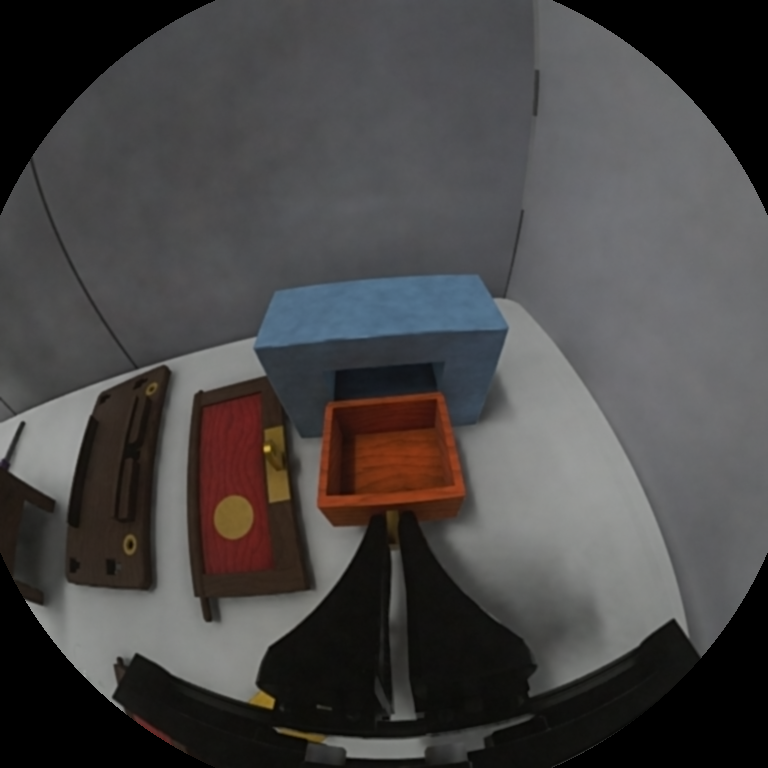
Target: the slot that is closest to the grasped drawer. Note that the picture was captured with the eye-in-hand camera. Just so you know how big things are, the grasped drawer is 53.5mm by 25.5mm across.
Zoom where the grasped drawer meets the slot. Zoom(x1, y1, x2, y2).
zoom(220, 270, 490, 540)
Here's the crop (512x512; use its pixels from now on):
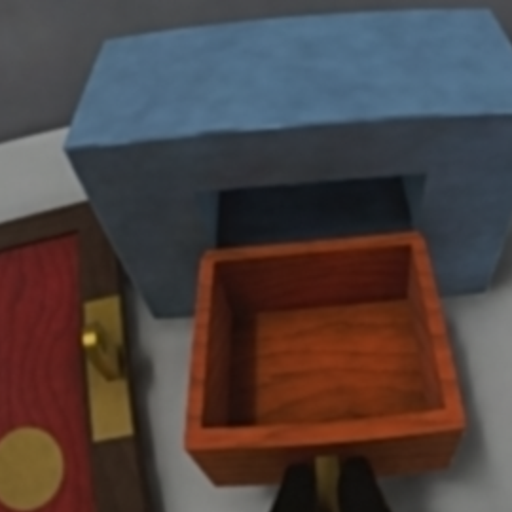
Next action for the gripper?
Tilt the grasped drawer's rear end 5.0° away from the viewer, pivoting on its leading end. Shift the grasped drawer 10.9 mm toward the viewer. Then push it straight in.
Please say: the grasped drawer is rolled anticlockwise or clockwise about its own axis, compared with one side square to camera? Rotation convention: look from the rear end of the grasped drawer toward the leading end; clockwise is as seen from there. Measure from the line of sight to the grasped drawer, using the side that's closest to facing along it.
Anticlockwise
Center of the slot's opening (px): (313, 218)
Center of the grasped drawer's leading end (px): (315, 272)
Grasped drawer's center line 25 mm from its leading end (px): (321, 356)
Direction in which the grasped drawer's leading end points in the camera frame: [-0.05, -0.71, 0.70]
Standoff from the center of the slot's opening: 8.6 mm
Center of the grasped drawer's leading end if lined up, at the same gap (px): (315, 246)
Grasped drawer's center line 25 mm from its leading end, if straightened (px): (322, 360)
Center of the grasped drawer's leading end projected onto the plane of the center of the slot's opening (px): (313, 245)
